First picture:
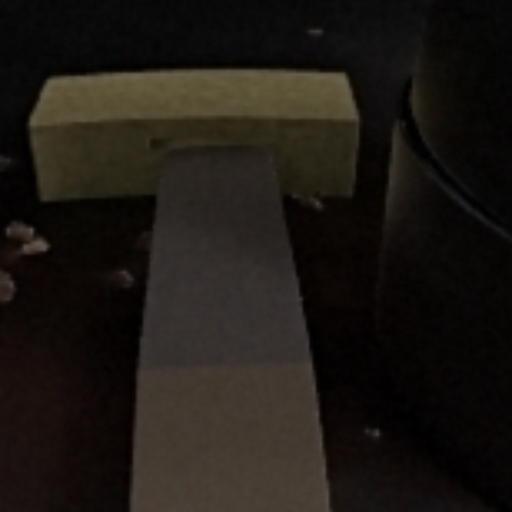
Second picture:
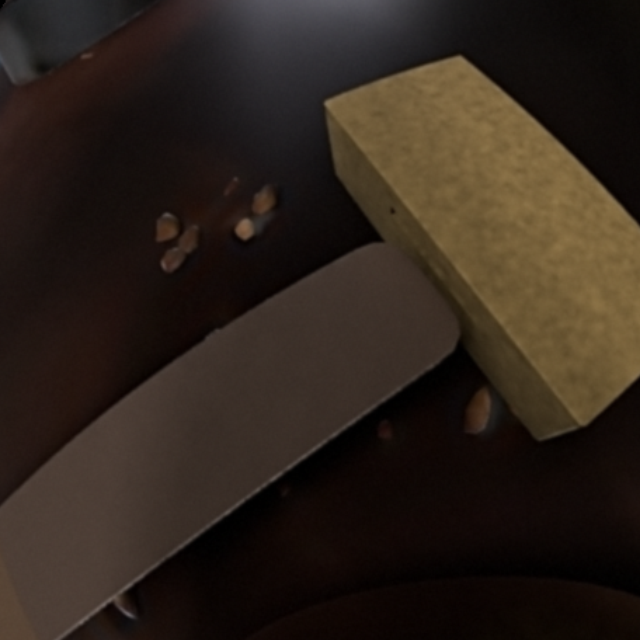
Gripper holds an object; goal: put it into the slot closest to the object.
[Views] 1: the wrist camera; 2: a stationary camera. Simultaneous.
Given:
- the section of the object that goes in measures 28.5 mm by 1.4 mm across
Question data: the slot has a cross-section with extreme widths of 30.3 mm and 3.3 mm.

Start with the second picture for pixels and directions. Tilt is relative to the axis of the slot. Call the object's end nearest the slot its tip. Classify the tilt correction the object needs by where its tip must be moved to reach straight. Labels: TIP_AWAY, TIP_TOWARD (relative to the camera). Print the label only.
TIP_TOWARD

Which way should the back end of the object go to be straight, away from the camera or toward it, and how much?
Away from the camera, 5 degrees.

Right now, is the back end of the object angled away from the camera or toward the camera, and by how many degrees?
Toward the camera, 5 degrees

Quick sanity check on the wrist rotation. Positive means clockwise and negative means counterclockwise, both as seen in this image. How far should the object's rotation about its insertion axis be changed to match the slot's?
2°

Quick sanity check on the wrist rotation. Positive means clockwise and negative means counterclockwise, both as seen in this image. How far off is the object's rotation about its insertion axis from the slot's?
-2°

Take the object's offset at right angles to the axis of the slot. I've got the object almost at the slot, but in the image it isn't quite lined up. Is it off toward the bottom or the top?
bottom

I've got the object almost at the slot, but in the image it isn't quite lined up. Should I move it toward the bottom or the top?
top

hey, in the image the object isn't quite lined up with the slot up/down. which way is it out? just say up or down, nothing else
down
